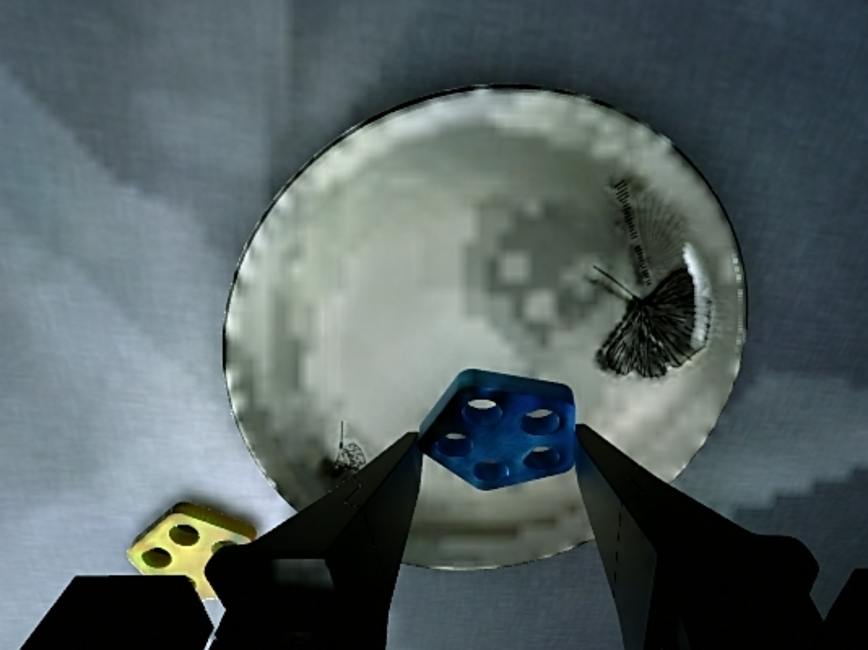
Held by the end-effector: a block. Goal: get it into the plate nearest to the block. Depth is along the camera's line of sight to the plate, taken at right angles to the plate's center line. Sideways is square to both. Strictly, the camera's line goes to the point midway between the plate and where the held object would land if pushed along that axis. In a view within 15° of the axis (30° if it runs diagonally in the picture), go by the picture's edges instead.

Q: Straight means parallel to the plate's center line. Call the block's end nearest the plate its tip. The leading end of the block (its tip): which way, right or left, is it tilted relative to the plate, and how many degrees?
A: Right, 14°
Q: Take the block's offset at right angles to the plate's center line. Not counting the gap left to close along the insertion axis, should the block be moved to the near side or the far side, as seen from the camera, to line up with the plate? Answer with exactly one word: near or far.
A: near
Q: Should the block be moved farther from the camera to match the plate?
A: No
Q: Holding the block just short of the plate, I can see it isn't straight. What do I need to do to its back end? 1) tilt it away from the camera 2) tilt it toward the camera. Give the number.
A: 2
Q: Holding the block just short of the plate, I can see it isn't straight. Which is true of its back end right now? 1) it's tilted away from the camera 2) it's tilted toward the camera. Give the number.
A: 1
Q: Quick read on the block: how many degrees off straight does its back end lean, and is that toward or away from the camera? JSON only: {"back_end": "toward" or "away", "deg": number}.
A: {"back_end": "away", "deg": 13}
